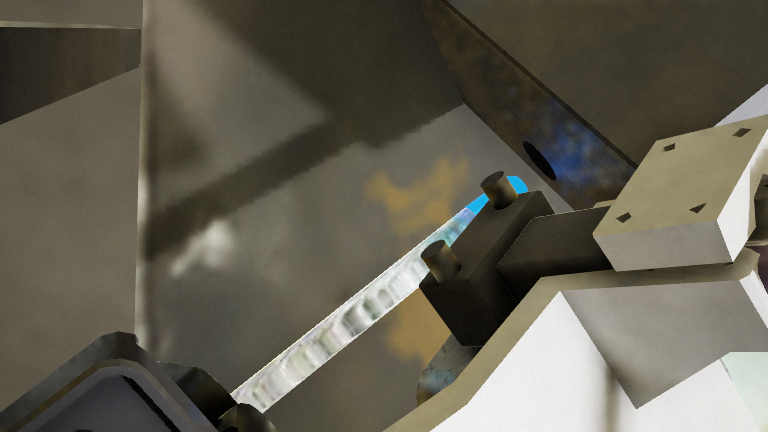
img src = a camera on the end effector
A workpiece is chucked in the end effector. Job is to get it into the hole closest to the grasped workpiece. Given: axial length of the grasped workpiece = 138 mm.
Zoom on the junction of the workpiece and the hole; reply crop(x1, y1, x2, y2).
crop(430, 90, 620, 280)
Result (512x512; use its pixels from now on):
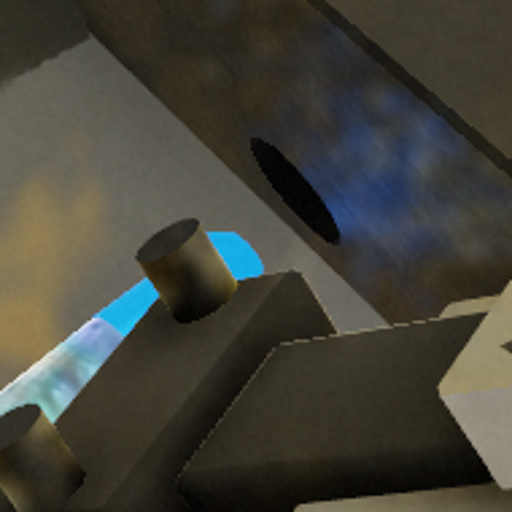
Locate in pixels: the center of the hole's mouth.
x=294, y=190
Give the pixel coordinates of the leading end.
x=245, y=252
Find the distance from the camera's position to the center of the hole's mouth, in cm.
18.9 cm
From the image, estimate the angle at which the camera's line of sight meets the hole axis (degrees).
78
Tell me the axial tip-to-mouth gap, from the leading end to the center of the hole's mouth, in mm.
6.7
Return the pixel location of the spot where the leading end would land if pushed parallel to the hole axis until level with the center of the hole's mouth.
x=301, y=208
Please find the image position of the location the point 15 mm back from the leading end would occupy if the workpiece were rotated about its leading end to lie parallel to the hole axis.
x=118, y=353
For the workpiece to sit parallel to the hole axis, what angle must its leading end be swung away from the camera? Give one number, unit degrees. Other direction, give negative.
-8
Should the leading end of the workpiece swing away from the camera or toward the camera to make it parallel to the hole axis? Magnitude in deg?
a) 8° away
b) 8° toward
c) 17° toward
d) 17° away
b
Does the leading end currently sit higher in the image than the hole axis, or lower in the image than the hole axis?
lower
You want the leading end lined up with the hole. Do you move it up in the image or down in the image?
up
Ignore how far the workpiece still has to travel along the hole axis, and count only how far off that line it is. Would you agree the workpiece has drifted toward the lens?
No
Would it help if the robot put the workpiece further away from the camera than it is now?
No
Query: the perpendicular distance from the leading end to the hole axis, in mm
3.1
